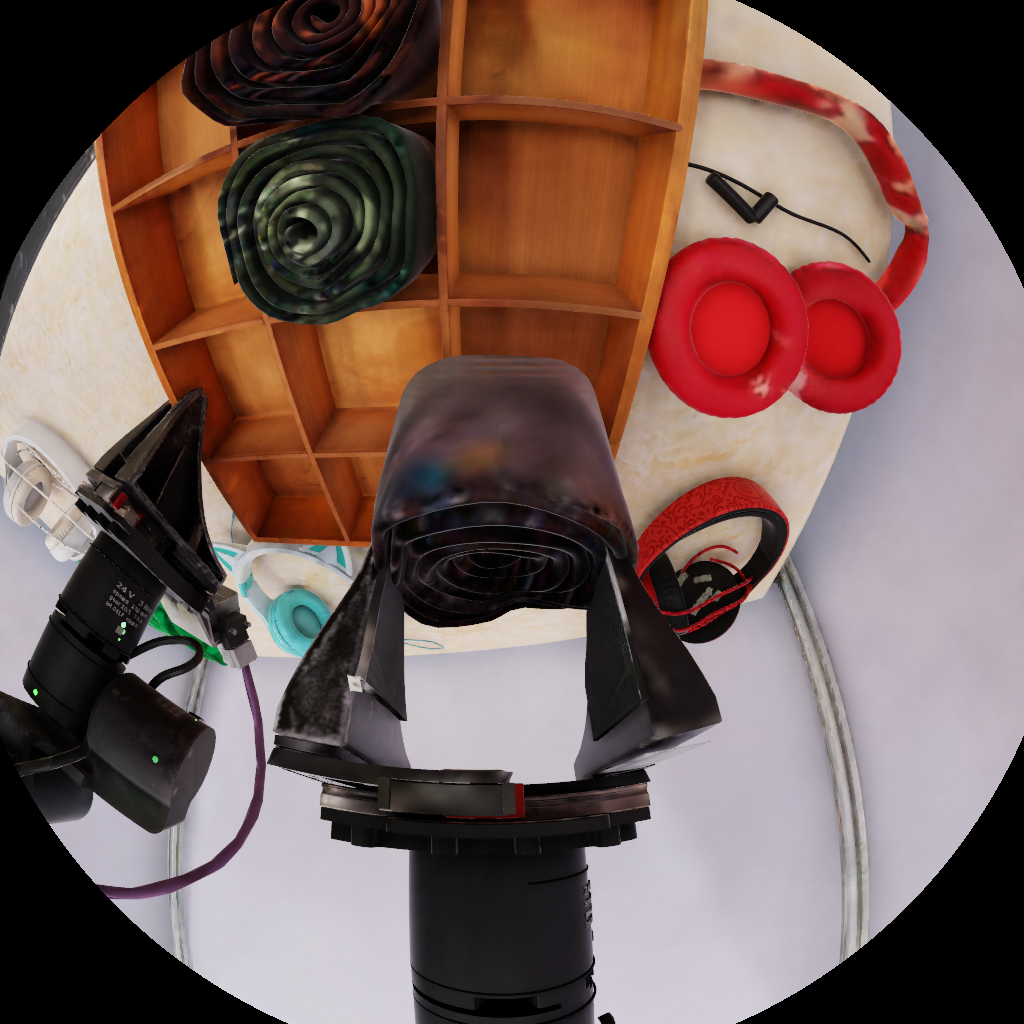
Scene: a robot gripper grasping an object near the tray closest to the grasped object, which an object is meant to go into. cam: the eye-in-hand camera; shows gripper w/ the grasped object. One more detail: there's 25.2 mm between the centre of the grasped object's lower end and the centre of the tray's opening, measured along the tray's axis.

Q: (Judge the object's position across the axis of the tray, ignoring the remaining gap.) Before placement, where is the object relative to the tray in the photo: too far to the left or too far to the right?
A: It's too far to the left.
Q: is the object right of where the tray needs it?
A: no
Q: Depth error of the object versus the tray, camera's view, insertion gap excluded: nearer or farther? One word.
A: farther
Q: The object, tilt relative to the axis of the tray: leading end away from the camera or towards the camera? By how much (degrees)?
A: 5.4° towards
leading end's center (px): (497, 435)
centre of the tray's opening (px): (538, 389)
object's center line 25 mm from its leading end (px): (497, 479)
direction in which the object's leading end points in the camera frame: [-0.03, -0.82, 0.57]
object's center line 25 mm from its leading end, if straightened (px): (497, 475)
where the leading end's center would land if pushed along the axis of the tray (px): (497, 402)
